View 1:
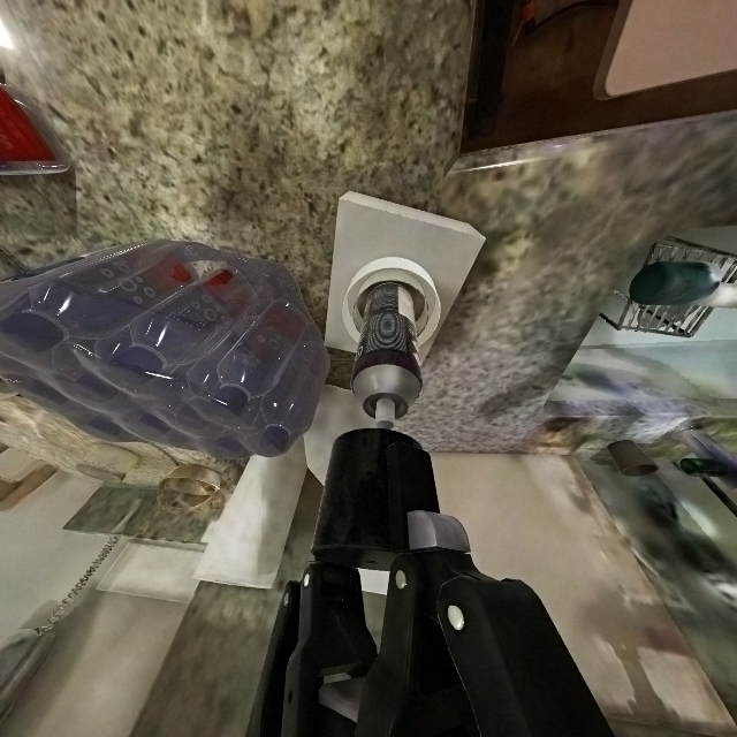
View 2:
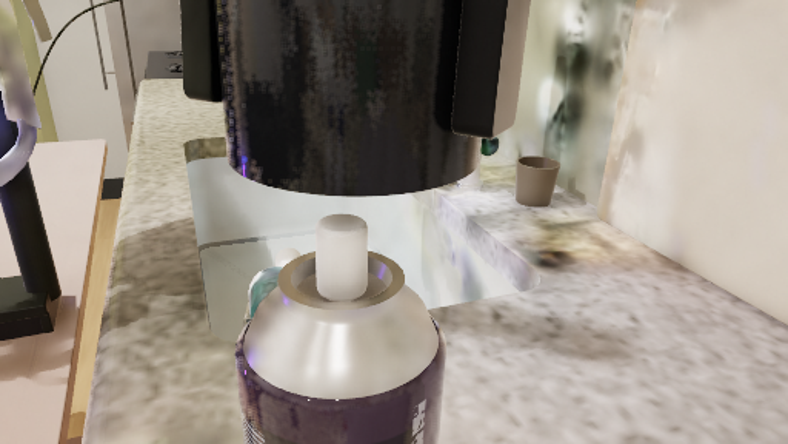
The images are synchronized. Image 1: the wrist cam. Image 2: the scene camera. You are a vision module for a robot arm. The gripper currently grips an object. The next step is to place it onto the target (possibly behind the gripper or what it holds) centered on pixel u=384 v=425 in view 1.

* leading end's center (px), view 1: [377, 453]
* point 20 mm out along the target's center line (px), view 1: [383, 456]
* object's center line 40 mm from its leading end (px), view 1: [372, 539]
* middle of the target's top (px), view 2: [341, 221]
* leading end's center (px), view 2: [355, 152]
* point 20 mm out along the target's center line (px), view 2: [340, 135]
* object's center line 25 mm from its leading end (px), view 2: [355, 27]
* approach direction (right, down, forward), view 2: [-0.03, 0.92, 0.40]
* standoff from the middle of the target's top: 17.1 mm
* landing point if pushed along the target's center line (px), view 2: [355, 226]
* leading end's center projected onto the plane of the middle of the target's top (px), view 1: [379, 427]
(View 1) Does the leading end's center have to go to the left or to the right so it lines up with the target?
right
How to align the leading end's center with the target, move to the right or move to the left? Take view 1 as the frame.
right
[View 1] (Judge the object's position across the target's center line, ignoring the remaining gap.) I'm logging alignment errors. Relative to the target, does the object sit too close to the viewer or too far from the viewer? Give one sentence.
It sits too far from the viewer.
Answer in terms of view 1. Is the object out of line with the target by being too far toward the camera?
No
